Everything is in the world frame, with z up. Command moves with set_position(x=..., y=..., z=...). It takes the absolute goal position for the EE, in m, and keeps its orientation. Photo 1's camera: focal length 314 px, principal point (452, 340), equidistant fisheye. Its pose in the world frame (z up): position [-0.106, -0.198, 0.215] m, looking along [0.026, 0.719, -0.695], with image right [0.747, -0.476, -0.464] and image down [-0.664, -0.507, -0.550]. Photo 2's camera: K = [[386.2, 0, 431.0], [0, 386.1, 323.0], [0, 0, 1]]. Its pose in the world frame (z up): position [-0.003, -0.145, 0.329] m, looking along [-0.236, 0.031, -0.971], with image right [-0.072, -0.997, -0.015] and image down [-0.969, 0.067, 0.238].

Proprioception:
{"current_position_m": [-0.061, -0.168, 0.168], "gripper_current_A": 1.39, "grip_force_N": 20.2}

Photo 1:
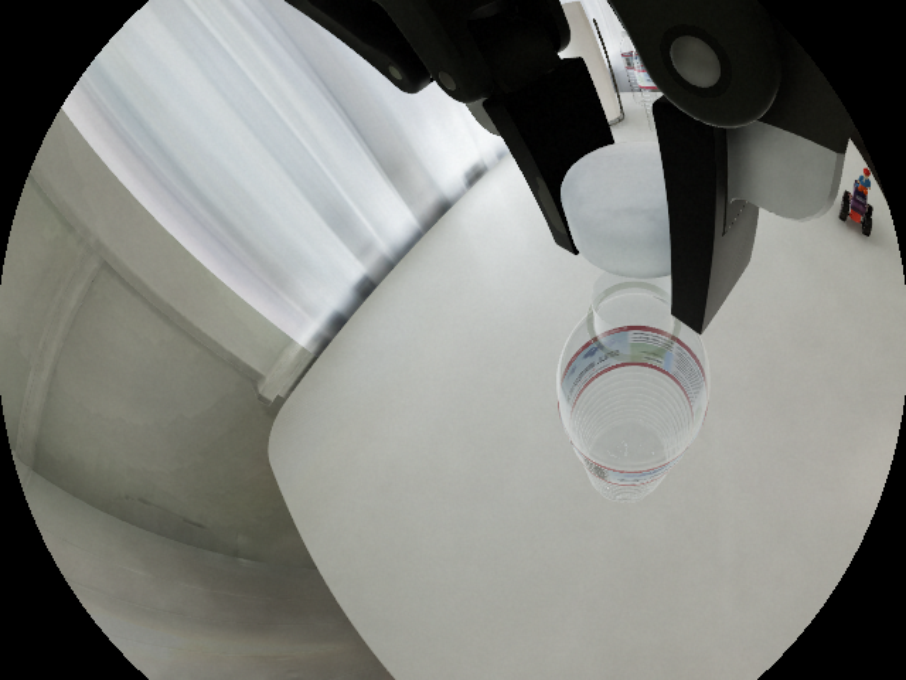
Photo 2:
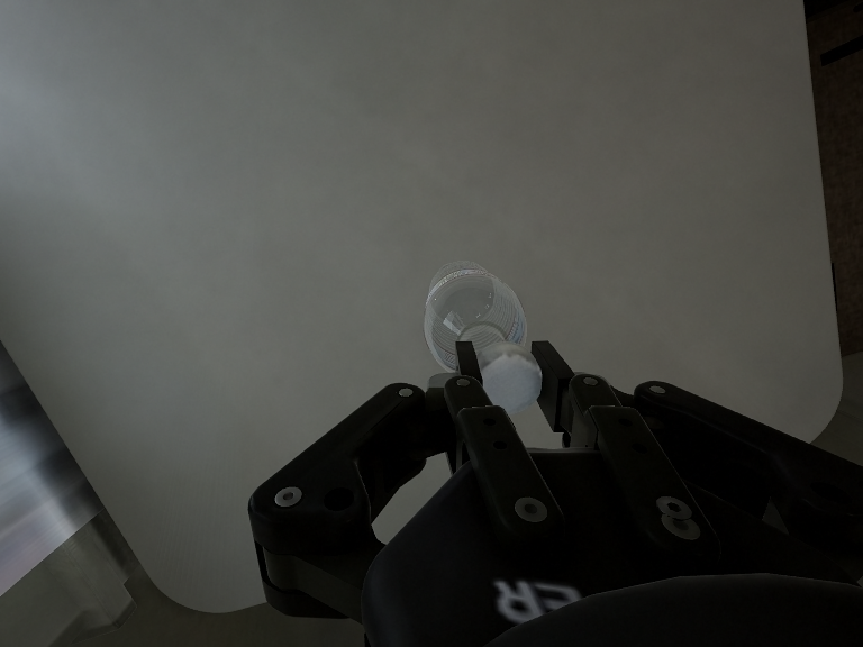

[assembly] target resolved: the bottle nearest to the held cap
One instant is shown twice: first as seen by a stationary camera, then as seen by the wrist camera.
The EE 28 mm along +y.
set_position(x=-0.061, y=-0.140, z=0.168)
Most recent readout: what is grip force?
20.2 N
